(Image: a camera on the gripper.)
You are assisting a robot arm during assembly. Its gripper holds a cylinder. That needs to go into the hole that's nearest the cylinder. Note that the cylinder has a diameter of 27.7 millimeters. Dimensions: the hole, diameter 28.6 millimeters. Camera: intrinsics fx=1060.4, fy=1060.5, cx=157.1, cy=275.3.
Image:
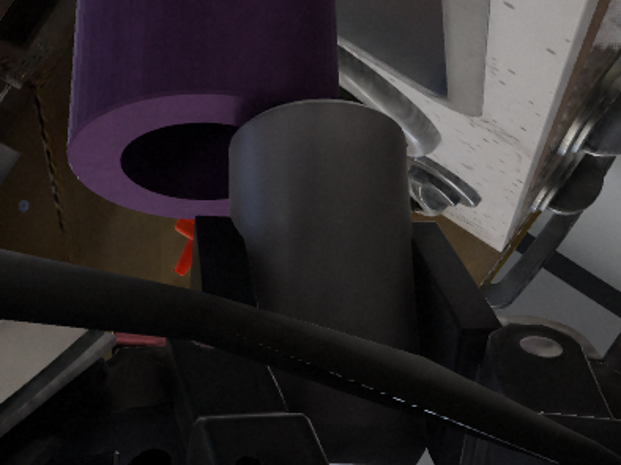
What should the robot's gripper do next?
Move the cylinder 19 mm left and 11 mm away from the camera. Then push it straight in.
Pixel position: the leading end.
(316, 136)
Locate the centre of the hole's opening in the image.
(203, 164)
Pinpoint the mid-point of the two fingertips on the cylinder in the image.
(311, 263)
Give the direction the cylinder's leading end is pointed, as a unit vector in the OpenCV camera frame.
[0.02, -0.94, 0.35]
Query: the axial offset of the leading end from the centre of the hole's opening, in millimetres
1 mm
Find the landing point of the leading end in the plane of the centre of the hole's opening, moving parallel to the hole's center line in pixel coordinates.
(315, 129)
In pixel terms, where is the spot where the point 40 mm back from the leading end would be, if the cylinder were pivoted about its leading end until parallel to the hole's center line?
(323, 378)
